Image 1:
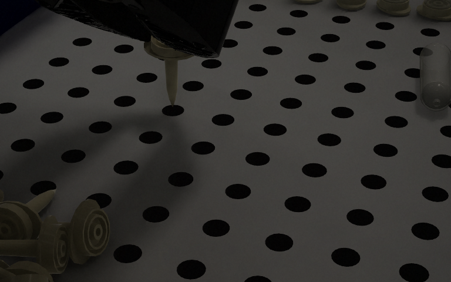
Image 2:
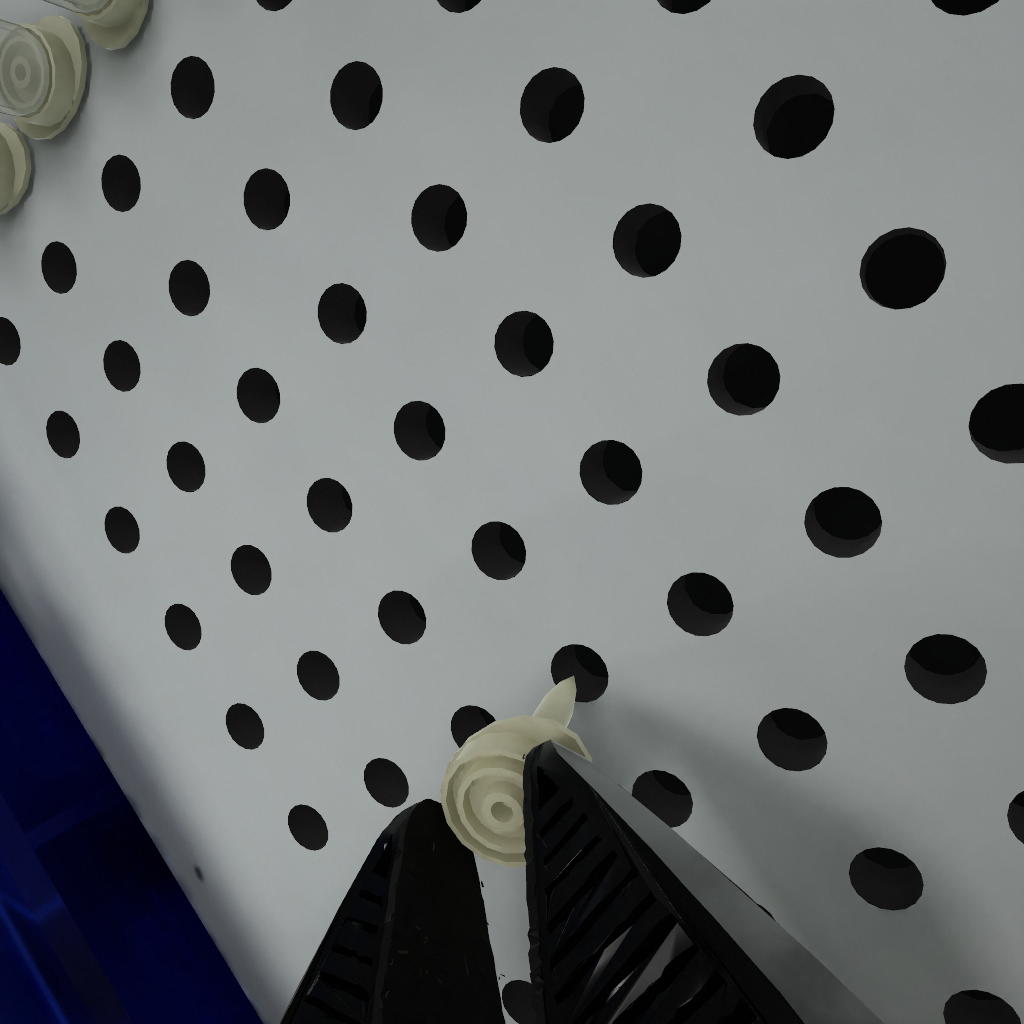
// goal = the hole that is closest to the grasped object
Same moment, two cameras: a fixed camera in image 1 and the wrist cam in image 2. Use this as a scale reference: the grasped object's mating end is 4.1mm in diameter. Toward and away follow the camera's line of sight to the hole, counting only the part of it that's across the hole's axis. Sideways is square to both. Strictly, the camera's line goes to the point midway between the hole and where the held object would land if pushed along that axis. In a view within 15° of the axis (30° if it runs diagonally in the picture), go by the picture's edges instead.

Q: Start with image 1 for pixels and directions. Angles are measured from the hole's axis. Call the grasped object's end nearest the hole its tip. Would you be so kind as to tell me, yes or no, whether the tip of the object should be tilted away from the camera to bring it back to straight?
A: No
